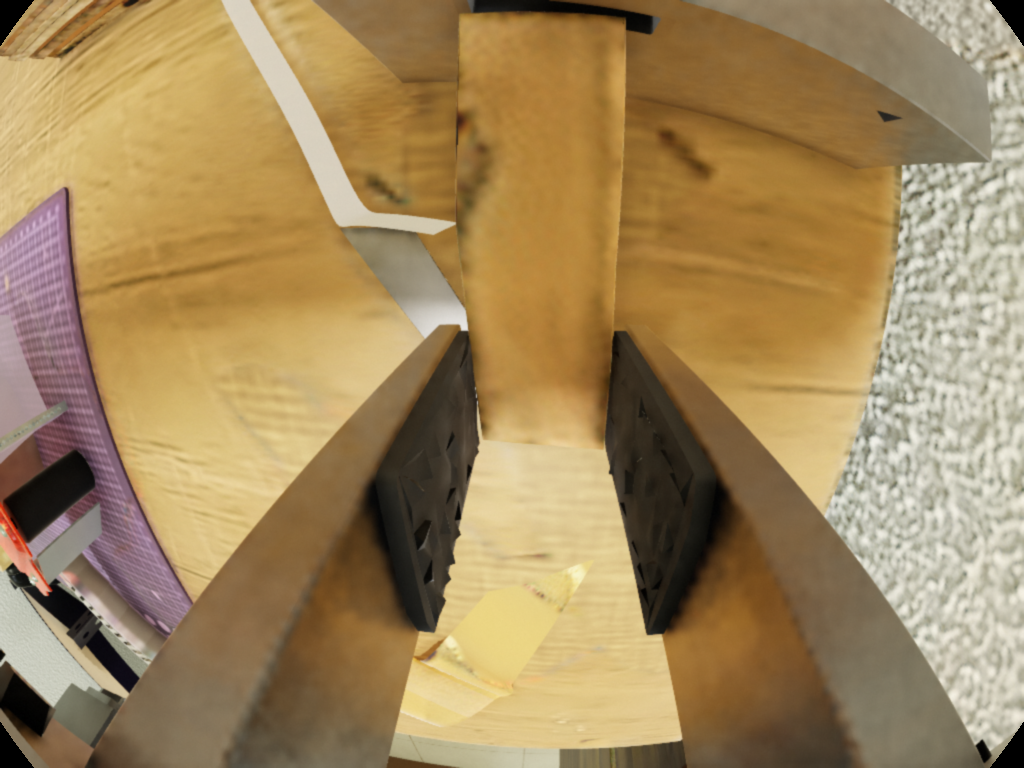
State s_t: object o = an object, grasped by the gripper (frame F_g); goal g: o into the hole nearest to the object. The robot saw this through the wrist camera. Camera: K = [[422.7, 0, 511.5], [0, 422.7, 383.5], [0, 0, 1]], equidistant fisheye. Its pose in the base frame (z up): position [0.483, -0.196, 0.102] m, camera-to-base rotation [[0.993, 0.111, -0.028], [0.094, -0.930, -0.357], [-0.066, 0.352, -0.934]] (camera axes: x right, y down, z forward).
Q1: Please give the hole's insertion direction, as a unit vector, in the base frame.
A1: [0.00, 1.00, 0.00]

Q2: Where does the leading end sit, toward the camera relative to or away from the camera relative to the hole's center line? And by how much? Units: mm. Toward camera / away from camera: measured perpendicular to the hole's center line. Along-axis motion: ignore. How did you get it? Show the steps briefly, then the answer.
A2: Leading end at [542, 12], hole at [563, 11]
Gap along the axis ≈ 1.0 mm
Pushed straight in, it lands at [542, 8]
Its miss has a component of 1.6 px toward the camera
Scale that way ≈ 2.92 px/mm
Offset = 1.6 / 2.92 = 0.5 mm
Answer: Toward, 0.5 mm

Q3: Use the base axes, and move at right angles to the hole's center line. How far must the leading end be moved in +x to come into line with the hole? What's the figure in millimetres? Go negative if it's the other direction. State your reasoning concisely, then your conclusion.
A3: Move right ≈ 3.2 mm, along [1.00, 0.00, -0.02]
Move away from the camera ≈ 0.5 mm, along [-0.02, 0.00, -1.00]
x: 3.2 × 1.0 + 0.5 × -0.02 = 3.2 mm
Answer: 3.2

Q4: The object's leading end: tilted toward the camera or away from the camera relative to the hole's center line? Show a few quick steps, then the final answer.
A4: If it were straight, the object would be seen about 60° from end-on
It's seen about 67° from end-on
Its tail end leans 67 - 60 = 7° away from the camera, so its leading end points toward the camera
Answer: Toward

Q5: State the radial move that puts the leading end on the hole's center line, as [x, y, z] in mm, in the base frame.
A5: [3.1, 0.0, -0.6]

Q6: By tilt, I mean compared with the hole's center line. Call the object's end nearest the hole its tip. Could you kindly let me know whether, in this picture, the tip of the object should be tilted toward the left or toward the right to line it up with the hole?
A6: The tip should be tilted toward the right.

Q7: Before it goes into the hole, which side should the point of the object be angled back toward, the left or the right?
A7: It should be angled back toward the right.

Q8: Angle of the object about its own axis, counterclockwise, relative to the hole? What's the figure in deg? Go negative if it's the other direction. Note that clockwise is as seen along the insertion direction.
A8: -1

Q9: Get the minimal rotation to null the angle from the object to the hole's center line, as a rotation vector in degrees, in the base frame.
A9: [-7, 0, -5]

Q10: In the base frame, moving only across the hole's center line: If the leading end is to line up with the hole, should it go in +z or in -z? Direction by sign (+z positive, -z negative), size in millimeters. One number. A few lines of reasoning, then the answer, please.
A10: Move right ≈ 3.2 mm, along [1.00, 0.00, -0.02]
Move away from the camera ≈ 0.5 mm, along [-0.02, 0.00, -1.00]
z: 3.2 × -0.02 + 0.5 × -1.0 = -0.6 mm
Answer: -0.6

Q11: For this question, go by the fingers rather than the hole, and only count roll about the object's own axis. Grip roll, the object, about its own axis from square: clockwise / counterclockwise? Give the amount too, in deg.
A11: 0°
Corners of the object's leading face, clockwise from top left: [458, 13], [625, 14], [622, 20], [462, 19]
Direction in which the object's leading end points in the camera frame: [-0.01, -0.89, -0.47]
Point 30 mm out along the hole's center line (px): [546, 189]
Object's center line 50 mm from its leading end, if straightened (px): [510, 326]
